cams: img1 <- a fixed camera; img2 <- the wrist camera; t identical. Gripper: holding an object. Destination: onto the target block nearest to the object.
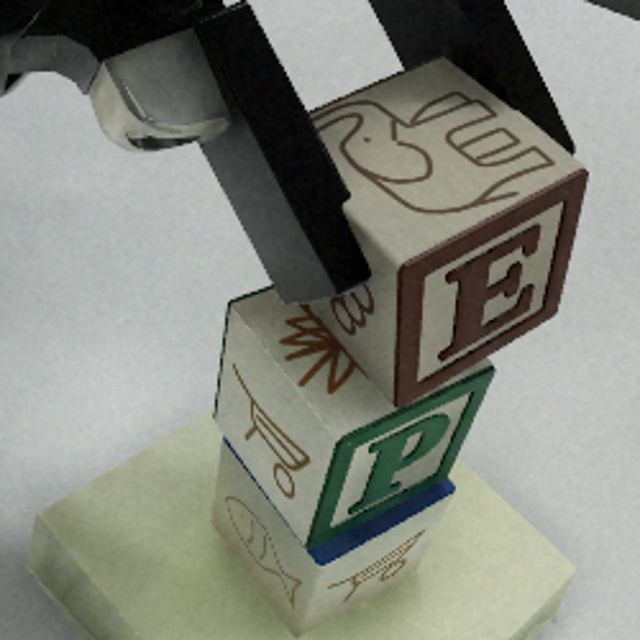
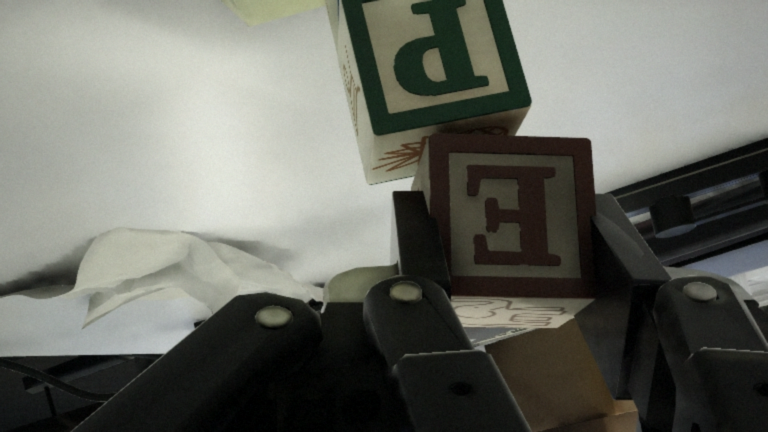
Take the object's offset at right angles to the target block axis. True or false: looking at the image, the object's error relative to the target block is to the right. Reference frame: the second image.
True
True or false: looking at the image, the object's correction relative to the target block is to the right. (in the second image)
False
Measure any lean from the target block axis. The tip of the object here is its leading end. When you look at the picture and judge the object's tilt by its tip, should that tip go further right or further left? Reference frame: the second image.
The tip should go further left.
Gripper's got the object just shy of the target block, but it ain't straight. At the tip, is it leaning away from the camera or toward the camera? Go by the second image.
Away
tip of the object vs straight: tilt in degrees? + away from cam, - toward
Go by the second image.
+4°
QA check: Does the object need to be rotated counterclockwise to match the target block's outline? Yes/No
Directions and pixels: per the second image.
Yes
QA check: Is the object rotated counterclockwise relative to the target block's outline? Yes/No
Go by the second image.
No
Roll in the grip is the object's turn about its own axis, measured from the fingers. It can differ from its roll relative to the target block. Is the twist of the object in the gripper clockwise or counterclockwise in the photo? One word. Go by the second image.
clockwise
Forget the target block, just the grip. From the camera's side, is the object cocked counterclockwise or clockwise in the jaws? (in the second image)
clockwise
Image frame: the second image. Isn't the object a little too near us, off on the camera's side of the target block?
No
